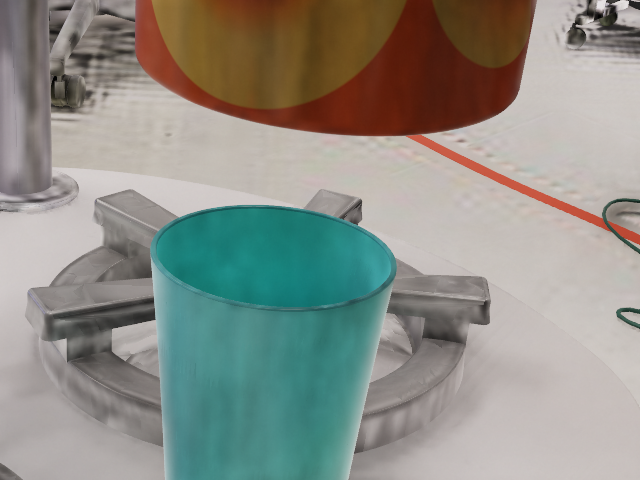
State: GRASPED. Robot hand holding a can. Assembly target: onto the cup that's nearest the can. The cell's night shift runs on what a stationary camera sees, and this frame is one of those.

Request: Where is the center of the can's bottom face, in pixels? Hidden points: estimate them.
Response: (327, 65)

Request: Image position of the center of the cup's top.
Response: (274, 250)

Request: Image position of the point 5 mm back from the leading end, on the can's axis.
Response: (330, 37)

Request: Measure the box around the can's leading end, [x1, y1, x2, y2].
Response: [136, 11, 517, 140]

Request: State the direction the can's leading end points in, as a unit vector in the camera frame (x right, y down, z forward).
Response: [-0.10, 0.88, 0.47]

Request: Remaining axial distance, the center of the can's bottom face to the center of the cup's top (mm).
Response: 41.0 mm

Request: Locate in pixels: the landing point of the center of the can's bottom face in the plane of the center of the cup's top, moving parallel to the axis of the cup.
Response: (306, 279)

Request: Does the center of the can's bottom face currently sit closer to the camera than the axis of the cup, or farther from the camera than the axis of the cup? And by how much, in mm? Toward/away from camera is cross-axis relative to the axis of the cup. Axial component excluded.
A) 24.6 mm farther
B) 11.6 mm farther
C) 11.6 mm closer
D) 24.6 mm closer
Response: C

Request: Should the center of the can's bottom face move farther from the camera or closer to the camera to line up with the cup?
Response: farther

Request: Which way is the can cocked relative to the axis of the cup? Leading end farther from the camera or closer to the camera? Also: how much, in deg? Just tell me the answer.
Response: farther, 4°
